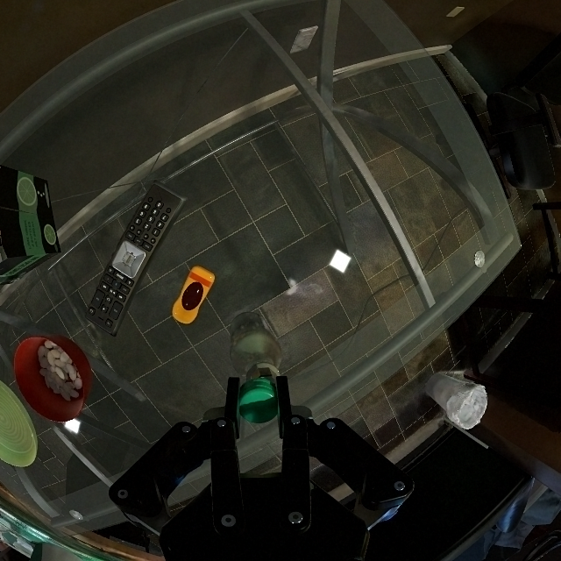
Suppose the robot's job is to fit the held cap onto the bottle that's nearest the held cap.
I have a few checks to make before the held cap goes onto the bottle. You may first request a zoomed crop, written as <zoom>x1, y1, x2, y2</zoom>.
<zoom>210, 320, 310, 420</zoom>
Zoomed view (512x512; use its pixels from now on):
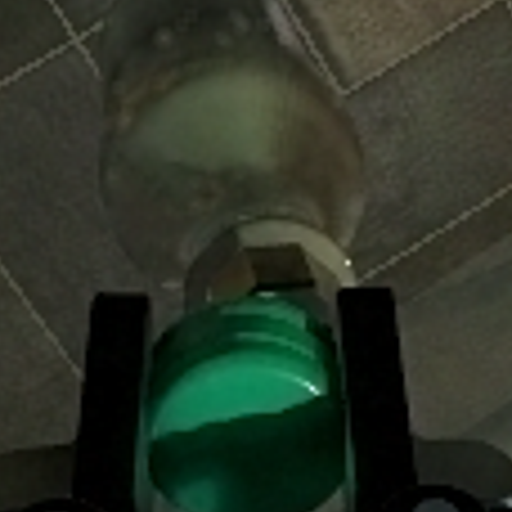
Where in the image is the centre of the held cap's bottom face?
(245, 381)
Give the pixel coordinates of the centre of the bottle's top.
(286, 343)
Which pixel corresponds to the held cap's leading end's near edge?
(219, 295)
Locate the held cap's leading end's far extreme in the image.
(271, 460)
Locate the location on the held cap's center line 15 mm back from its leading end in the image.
(248, 442)
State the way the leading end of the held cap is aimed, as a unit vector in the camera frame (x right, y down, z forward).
[-0.09, -0.12, 0.99]
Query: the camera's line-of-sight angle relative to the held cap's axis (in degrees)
30°
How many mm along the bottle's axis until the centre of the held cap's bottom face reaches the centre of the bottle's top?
16.1 mm
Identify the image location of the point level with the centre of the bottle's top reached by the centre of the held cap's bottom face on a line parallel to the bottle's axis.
(231, 327)
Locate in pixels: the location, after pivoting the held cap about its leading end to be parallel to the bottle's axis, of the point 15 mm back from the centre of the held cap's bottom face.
(261, 438)
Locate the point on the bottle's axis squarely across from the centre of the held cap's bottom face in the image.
(304, 397)
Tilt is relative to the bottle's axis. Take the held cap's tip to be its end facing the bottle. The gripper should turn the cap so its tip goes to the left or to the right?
So the tip goes to the left.
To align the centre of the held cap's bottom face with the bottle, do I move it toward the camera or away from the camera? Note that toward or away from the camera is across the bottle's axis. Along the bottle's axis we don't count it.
Away
